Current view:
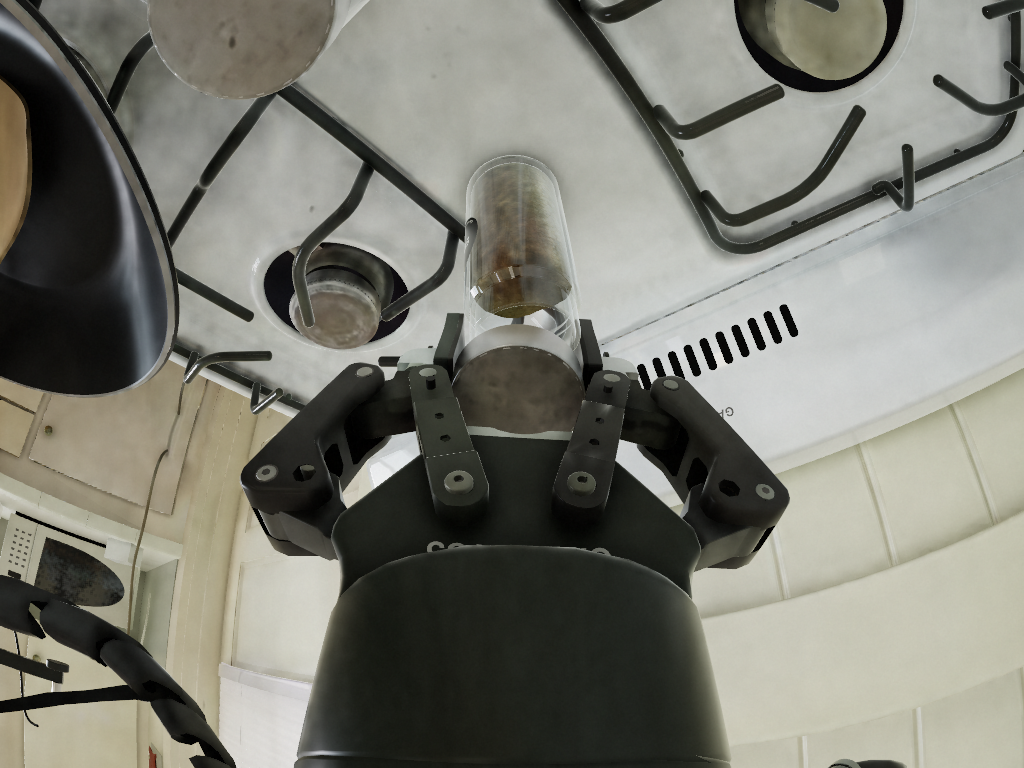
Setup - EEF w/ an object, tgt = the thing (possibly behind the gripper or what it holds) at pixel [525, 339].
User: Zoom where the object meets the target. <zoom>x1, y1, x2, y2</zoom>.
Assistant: <zoom>420, 230, 670, 480</zoom>
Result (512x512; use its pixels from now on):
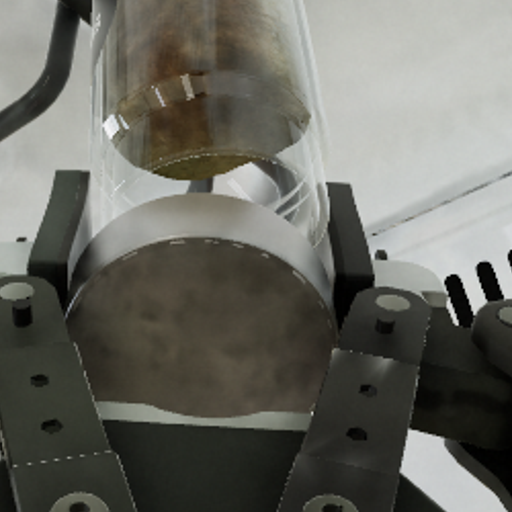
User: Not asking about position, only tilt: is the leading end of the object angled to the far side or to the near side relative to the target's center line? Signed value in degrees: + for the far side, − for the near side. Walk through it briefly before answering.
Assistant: If it were straight, the object would be seen about 57° from end-on
It's seen about 34° from end-on
Its rear end leans 57 - 34 = 23° to the near side, so its leading end points to the far side
Answer: 23
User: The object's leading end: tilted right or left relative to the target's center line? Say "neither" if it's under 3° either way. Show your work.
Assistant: Leading end at (199, 307)
10 mm back along its center line: (199, 342)
If it were straight, that would be at (203, 359)
The difference has a component of 2.4 px left
At about 6.15 px/mm, that's 2.4 / 6.15 = 0.4 mm
Its rear end leans asin(0.4 / 10) = 2° that way, so its leading end points right
Answer: neither
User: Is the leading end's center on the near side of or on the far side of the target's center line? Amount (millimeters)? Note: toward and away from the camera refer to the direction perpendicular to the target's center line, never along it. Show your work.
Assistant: Leading end at (199, 307), target at (216, 224)
Gap along the axis ≈ 11.4 mm
Pushed straight on, it lands at (196, 253)
Its miss has a component of 27.2 px to the far side
Scale that way ≈ 3.45 px/mm
Offset = 27.2 / 3.45 = 7.9 mm
Answer: Far side, 7.9 mm
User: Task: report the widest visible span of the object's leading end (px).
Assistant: 262 px
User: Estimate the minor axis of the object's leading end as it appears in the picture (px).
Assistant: 217 px
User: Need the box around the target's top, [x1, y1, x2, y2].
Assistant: [101, 147, 330, 288]
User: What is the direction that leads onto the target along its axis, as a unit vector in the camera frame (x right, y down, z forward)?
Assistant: [-0.05, -0.84, 0.53]
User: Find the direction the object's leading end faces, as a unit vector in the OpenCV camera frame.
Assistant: [0.02, -0.57, 0.82]
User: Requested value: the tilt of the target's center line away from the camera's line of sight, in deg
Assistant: 53°
